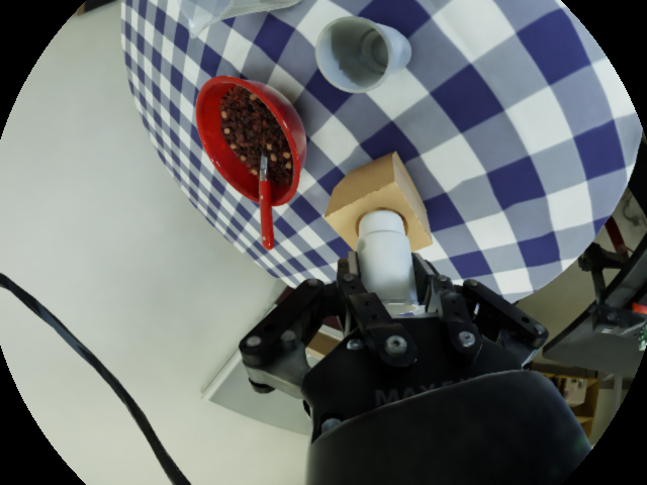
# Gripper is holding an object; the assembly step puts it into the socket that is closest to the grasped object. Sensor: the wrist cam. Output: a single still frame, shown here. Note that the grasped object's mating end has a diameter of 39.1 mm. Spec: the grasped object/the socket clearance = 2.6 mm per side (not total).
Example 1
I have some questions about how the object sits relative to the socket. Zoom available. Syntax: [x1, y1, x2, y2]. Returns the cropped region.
[230, 110, 470, 350]
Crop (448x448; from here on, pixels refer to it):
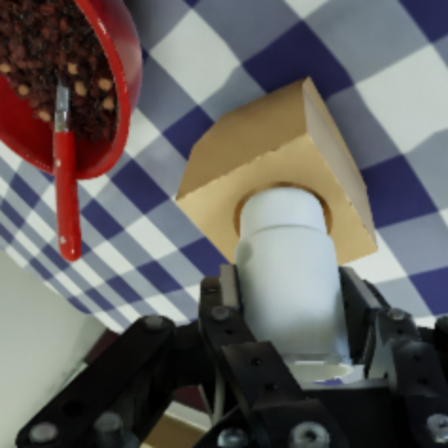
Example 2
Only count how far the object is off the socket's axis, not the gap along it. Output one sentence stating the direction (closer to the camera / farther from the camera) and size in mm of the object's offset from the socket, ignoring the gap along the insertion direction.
The object is 15.1 mm closer to the camera.
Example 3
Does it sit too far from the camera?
No.
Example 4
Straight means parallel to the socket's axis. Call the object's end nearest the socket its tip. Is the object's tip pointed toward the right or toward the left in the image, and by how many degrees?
Toward the left, 5.7°
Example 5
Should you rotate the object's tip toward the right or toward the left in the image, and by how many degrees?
Toward the right, 5.7°
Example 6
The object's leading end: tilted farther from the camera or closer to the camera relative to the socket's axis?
Closer
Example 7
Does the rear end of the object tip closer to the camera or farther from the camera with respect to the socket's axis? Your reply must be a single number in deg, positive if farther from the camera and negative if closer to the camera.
20.3
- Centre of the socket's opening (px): [282, 222]
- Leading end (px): [280, 204]
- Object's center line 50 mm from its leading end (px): [288, 323]
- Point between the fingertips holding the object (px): [283, 285]
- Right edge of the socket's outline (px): [332, 224]
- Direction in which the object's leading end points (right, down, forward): [0.05, -0.90, 0.44]
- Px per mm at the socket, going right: 2.2
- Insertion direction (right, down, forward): [0.20, -0.69, 0.70]
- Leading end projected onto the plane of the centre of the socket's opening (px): [281, 195]
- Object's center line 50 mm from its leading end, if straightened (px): [276, 299]
